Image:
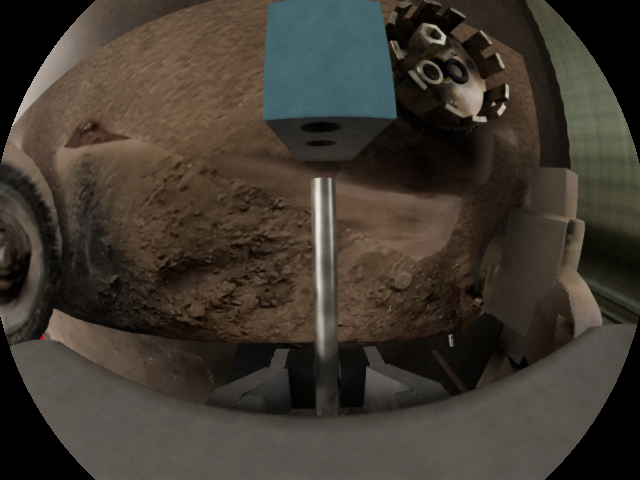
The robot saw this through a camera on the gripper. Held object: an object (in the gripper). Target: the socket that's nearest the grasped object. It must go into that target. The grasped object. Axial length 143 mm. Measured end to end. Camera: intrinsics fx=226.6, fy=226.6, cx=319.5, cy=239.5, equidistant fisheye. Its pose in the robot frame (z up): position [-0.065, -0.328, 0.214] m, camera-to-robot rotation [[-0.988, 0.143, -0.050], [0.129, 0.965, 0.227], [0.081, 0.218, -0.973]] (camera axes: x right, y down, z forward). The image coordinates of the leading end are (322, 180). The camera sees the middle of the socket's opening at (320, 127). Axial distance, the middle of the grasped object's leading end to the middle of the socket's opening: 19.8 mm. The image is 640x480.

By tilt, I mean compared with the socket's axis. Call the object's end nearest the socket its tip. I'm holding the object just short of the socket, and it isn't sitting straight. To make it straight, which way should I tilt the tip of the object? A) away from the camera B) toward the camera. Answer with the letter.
B

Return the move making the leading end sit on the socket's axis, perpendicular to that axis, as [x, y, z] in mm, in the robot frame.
[0.1, 0.0, -0.4]

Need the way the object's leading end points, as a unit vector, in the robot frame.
[-0.12, -0.96, -0.23]
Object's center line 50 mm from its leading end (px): (325, 320)
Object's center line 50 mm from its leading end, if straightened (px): (326, 308)
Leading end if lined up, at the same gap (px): (322, 180)
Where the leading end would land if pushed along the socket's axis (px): (321, 127)
